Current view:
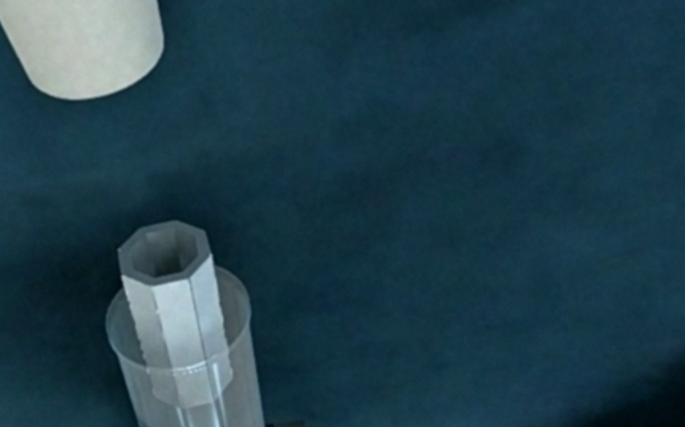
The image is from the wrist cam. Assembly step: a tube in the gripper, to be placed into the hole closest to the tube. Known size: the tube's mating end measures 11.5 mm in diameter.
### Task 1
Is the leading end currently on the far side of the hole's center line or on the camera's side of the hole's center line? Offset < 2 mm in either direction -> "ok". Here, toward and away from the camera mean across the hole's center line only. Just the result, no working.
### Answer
camera's side
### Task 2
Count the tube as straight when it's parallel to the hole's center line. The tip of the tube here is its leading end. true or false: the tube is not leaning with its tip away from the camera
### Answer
false
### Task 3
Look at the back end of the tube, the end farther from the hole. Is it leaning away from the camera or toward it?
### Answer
Toward it
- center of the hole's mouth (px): [97, 58]
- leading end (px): [164, 252]
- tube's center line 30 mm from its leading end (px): [196, 398]
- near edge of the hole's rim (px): [109, 92]
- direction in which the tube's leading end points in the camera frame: [-0.09, -0.75, -0.65]
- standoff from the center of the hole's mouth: 2.83 cm
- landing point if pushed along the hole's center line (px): [103, 71]
